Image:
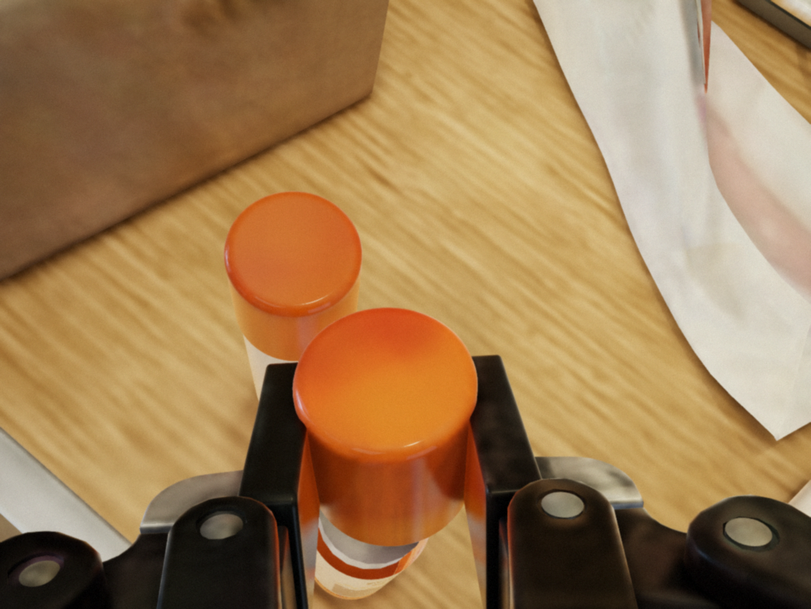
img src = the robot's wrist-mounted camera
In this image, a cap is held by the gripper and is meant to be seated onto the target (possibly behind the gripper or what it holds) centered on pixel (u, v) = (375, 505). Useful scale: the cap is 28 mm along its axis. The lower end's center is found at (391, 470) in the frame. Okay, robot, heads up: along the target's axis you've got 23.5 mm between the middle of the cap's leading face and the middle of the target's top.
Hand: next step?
Tilt the cap's upper end 7° right and 18° down in the image, pivoting on its lower end. Shift the cap 0.9 mm left and 2.2 mm down in the image. Then push it straight on.
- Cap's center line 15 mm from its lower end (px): (388, 422)
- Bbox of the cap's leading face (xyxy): [311, 402, 472, 547]
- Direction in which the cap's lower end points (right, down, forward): [0.01, 0.63, 0.78]
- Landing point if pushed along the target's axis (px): (380, 494)
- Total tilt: 19°
